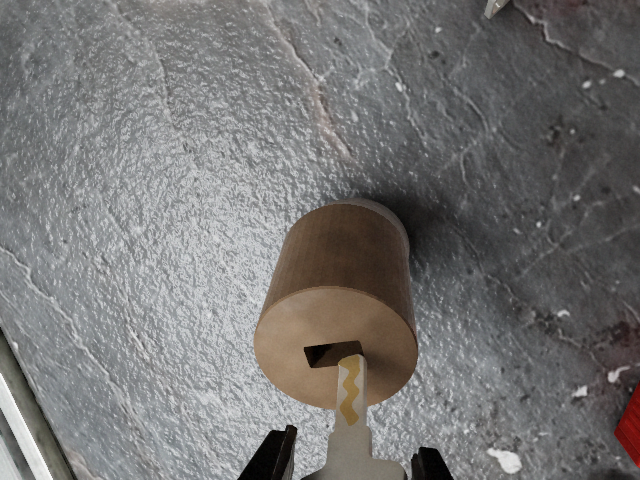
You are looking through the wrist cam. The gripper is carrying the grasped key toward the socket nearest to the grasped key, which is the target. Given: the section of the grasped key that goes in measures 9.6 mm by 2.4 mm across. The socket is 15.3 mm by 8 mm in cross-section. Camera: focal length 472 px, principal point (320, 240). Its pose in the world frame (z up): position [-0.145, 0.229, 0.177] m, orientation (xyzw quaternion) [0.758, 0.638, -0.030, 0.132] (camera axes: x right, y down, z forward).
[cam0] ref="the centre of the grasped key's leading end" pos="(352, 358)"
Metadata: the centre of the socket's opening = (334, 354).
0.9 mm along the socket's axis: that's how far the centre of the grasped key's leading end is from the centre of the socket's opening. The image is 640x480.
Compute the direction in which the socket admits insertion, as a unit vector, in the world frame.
[-0.37, -0.03, -0.93]
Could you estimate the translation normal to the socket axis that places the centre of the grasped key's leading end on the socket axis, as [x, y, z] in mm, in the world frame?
[-0.9, -4.7, 0.5]
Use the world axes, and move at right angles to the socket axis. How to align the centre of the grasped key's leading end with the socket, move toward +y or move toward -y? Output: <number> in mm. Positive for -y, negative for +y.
5
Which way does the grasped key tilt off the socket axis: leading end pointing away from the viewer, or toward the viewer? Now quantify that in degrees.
0°
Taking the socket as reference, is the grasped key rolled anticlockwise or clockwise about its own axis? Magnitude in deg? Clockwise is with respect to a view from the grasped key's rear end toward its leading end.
10° anticlockwise
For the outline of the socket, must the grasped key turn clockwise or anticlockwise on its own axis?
clockwise
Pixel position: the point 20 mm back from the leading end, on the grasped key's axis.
(349, 422)
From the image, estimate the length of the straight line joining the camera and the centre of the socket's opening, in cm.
12.8 cm
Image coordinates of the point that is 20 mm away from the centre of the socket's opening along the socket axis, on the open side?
(327, 417)
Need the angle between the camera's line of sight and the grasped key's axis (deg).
44
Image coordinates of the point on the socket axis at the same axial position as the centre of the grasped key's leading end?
(334, 357)
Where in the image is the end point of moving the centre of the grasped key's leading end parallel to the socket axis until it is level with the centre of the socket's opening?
(352, 355)
